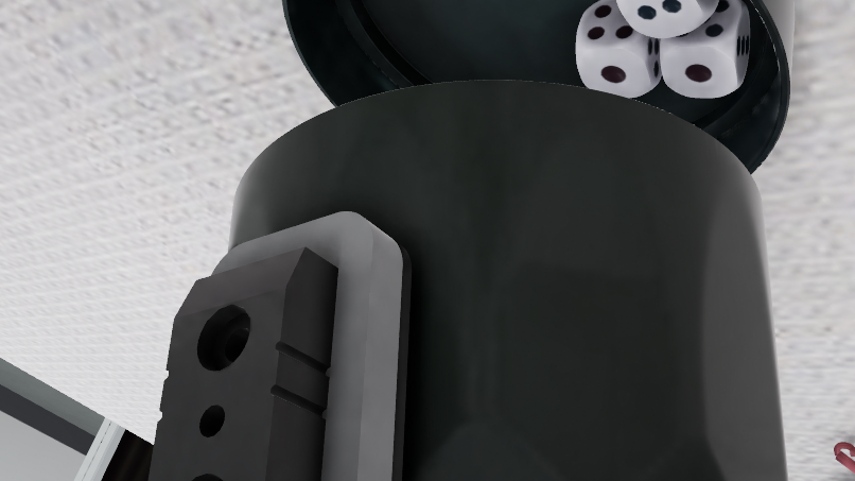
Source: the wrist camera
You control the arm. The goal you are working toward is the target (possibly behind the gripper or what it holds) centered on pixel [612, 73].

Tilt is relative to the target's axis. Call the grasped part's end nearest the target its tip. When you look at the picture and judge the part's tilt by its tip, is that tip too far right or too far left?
The tip is too far left.
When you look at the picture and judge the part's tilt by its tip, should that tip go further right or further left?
The tip should go further right.
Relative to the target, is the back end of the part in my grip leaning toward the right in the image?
Yes
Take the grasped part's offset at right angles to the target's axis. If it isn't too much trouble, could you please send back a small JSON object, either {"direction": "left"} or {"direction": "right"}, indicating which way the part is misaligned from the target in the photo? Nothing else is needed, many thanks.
{"direction": "left"}
